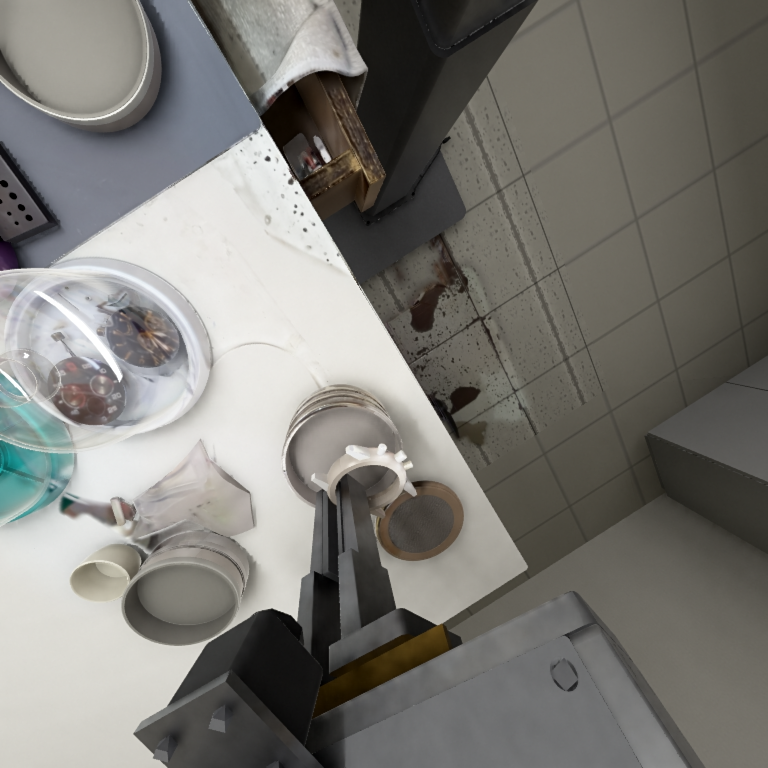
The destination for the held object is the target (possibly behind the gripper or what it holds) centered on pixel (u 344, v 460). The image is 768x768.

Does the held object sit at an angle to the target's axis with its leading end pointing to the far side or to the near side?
Near side
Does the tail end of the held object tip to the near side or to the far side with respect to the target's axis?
Far side
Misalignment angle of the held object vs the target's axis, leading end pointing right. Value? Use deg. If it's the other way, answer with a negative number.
0
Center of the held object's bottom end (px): (365, 474)
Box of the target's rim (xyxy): [285, 406, 399, 509]
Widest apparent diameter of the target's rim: 116 px
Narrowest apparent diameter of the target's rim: 102 px
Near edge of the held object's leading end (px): (362, 446)
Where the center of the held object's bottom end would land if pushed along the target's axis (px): (362, 459)
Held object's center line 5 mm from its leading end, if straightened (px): (366, 479)
